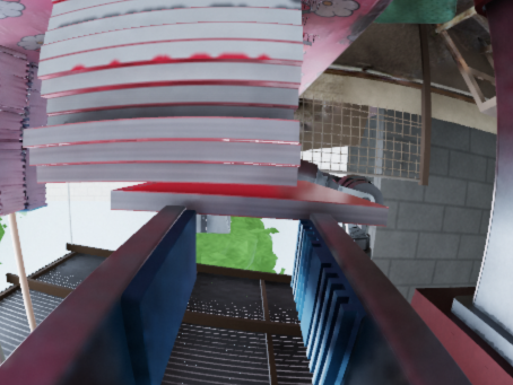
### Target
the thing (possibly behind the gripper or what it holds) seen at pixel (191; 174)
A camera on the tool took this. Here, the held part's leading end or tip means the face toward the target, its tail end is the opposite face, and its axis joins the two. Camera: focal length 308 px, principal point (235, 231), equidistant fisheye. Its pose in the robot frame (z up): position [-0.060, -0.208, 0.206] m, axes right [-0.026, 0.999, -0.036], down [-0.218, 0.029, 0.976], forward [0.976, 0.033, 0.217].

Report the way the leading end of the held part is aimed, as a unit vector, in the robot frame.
[0.00, 0.02, -1.00]

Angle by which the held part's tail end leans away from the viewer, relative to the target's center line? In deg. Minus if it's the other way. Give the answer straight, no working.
0

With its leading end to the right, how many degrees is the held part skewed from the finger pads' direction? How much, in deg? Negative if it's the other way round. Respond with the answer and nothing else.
0

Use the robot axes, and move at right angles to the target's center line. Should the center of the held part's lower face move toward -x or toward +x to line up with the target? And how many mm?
Can't tell exactly from this view: somewhere between 5.0 mm -x and 15.0 mm +x. A closer look or another angle would help.

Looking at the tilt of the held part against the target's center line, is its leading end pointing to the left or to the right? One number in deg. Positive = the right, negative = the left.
1

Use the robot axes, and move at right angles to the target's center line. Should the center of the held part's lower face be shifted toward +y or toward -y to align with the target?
-y

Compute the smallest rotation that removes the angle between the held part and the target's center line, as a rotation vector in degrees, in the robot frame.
[-1, 0, 0]

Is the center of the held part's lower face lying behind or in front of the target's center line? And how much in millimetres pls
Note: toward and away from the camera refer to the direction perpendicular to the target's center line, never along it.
Can't tell exactly from this view: probably between 23.0 mm in front and 0.0 mm. A closer look or another angle would help.

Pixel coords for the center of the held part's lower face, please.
(248, 182)

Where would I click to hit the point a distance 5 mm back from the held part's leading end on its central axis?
(248, 192)

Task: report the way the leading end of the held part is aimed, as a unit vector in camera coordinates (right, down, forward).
[0.05, -0.97, -0.22]

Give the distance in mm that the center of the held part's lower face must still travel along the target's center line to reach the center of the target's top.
2.6 mm

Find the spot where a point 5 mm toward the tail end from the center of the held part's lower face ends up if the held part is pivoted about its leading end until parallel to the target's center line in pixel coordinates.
(248, 192)

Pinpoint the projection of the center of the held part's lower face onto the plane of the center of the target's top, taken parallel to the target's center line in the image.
(248, 176)
